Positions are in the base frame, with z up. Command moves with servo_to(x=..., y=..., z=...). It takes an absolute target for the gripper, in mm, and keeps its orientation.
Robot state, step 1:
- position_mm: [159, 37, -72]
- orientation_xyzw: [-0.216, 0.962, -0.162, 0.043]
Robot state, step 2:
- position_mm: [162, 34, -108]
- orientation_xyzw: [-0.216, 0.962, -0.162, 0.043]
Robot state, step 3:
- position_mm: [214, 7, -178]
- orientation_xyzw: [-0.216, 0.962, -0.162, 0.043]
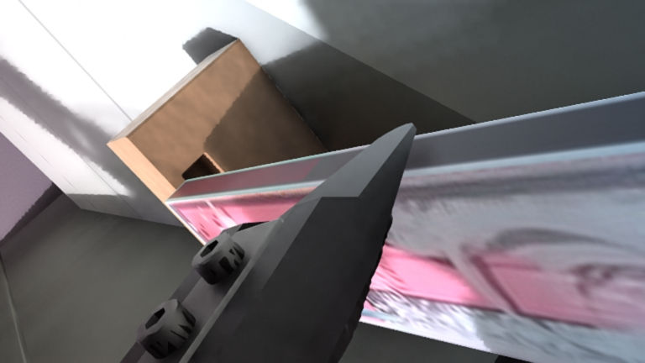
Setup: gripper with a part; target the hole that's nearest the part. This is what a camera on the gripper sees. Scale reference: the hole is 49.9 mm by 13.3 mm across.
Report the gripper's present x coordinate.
214
